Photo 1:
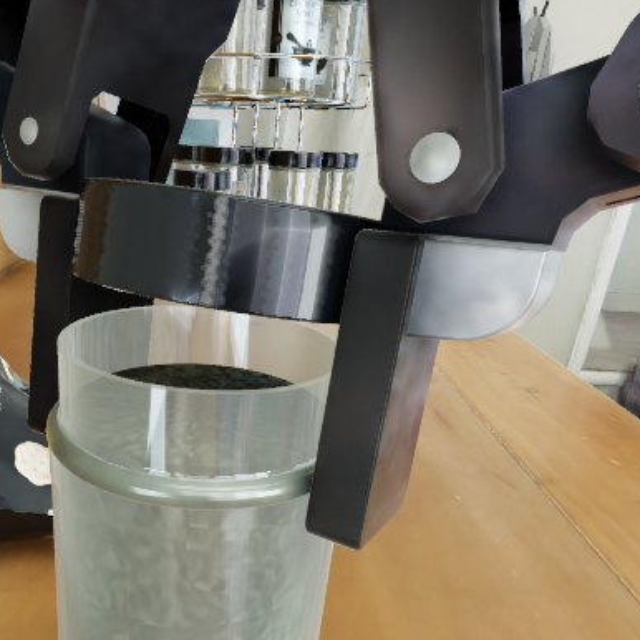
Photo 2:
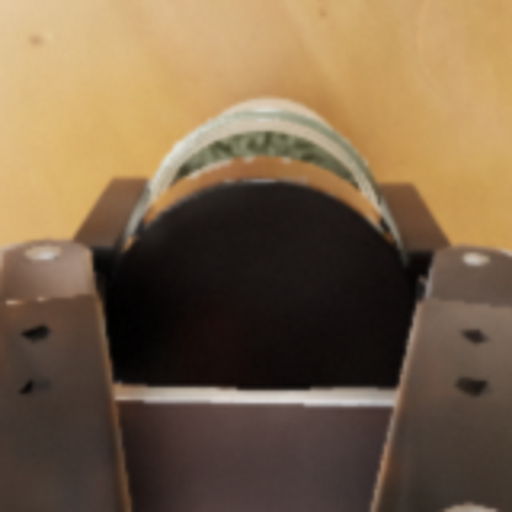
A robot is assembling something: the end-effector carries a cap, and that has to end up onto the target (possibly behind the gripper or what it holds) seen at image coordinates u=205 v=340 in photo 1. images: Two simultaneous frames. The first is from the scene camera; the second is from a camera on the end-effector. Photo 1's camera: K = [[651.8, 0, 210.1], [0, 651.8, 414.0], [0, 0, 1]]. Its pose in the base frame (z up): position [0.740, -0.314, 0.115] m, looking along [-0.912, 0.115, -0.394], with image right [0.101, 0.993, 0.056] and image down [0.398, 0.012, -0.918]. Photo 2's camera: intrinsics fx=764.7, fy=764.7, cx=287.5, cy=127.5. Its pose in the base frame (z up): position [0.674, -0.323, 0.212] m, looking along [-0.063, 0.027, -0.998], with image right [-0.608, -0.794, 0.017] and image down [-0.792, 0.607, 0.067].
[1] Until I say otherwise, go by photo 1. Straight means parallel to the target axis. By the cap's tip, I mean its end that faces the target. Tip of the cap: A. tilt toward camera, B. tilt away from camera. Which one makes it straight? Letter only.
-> B
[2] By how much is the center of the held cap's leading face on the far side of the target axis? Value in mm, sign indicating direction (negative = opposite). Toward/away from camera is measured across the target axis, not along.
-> 5.5
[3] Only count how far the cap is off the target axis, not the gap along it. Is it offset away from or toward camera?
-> Away
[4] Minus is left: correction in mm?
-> -3.1 mm
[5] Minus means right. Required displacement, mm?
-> 3.1 mm
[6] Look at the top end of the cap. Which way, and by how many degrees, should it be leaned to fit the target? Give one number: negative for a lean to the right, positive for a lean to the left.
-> +5°
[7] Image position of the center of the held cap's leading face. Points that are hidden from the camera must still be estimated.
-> (230, 294)
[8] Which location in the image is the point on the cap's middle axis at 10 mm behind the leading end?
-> (241, 222)
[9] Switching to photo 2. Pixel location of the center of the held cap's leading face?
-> (263, 293)
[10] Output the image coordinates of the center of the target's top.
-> (262, 245)
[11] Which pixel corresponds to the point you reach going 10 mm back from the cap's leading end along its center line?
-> (261, 323)
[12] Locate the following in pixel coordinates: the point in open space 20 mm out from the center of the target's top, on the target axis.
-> (260, 277)
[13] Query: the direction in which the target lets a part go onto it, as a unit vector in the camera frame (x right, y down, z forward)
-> [-0.02, -0.07, 1.00]
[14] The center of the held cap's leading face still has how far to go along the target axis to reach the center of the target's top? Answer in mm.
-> 5.4 mm
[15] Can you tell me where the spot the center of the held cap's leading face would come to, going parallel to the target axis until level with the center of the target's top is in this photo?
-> (263, 283)
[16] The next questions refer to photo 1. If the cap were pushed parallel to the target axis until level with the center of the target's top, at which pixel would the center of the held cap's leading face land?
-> (227, 331)
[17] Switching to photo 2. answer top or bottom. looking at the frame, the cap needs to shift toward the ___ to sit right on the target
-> top
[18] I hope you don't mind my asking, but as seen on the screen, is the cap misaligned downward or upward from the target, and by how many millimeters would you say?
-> Downward, 6.3 mm
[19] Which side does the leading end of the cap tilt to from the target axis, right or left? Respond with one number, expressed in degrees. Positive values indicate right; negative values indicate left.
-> 1
